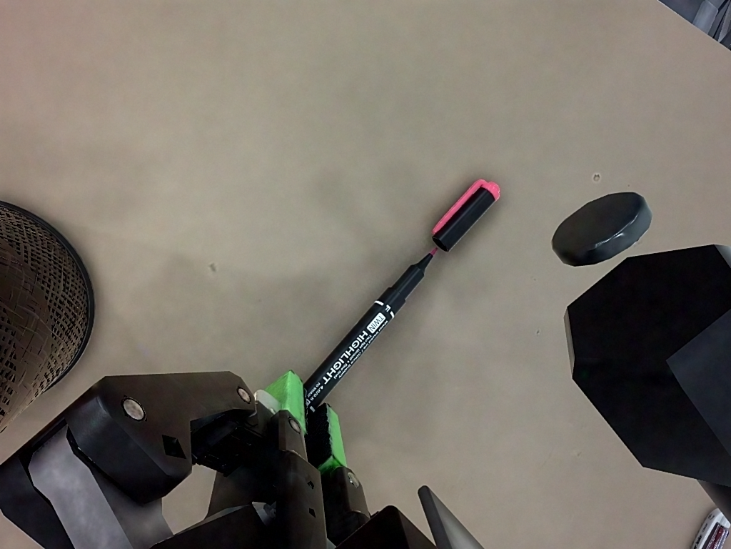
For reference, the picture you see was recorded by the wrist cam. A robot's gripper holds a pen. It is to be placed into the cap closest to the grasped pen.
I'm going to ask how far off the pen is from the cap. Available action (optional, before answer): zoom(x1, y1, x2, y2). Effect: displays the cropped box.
zoom(380, 190, 480, 290)
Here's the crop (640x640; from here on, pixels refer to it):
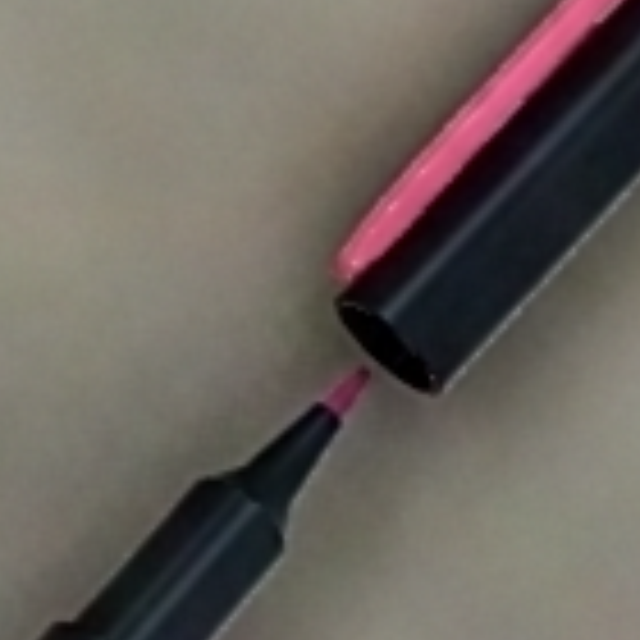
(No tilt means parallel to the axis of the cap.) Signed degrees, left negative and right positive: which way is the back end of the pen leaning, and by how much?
+2°
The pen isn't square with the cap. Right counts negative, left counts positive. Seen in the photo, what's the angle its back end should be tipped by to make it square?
2°
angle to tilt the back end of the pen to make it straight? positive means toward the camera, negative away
-14°
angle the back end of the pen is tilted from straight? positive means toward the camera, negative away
+14°
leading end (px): (367, 368)
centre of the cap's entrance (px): (386, 347)
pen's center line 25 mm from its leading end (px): (159, 611)
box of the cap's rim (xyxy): [341, 305, 431, 389]
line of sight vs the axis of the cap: 76 deg
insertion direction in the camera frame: [0.69, -0.72, 0.10]
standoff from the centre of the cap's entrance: 3 mm
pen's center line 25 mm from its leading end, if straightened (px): (133, 617)
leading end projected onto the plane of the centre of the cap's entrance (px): (391, 343)
